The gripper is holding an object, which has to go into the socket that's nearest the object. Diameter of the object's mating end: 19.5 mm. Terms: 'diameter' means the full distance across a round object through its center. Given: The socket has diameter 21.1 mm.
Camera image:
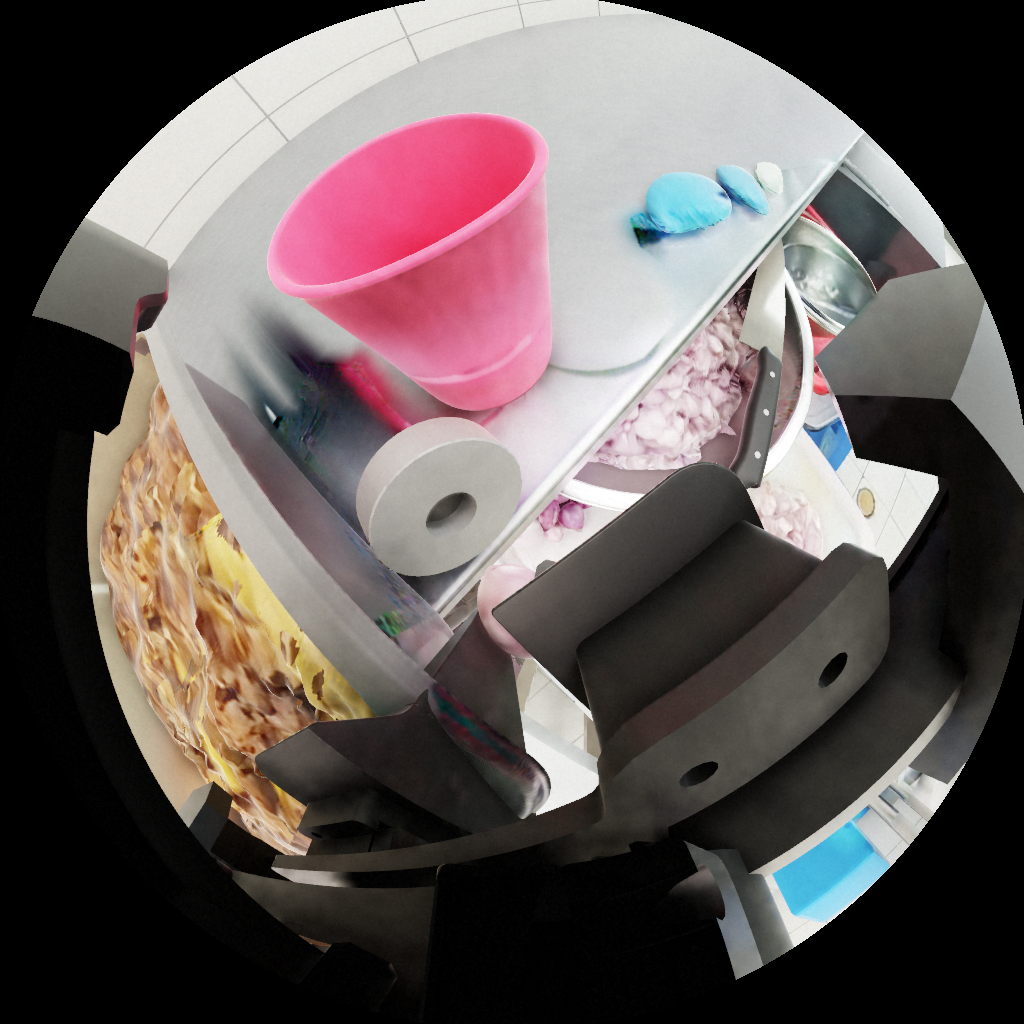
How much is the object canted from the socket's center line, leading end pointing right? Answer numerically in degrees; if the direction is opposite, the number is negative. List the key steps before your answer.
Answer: Leading end at [490, 568]
10 mm back along its center line: [505, 589]
If it were straight, that would be at [507, 590]
The difference has a component of 0.9 px left
At about 3.22 px/mm, that's 0.9 / 3.22 = 0.3 mm
Its tail end leans asin(0.3 / 10) = 2° that way, so its leading end points right
=> 2
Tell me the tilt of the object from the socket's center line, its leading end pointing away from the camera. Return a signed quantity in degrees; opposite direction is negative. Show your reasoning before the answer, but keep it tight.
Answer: If it were straight, the object would be seen about 60° from end-on
It's seen about 53° from end-on
Its tail end leans 60 - 53 = 7° towards the camera, so its leading end points away from the camera
=> 7
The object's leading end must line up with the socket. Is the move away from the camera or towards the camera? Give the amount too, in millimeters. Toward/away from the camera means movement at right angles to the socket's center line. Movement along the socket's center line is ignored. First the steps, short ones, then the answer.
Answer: Leading end at [490, 568], socket at [451, 515]
Gap along the axis ≈ 27.8 mm
Pushed straight in, it lands at [451, 516]
Its miss has a component of 0.4 px away from the camera
Scale that way ≈ 1.76 px/mm
Offset = 0.4 / 1.76 = 0.2 mm
=> towards, 0.2 mm
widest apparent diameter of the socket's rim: 57 px
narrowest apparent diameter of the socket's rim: 37 px
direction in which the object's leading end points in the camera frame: [-0.50, -0.55, 0.67]
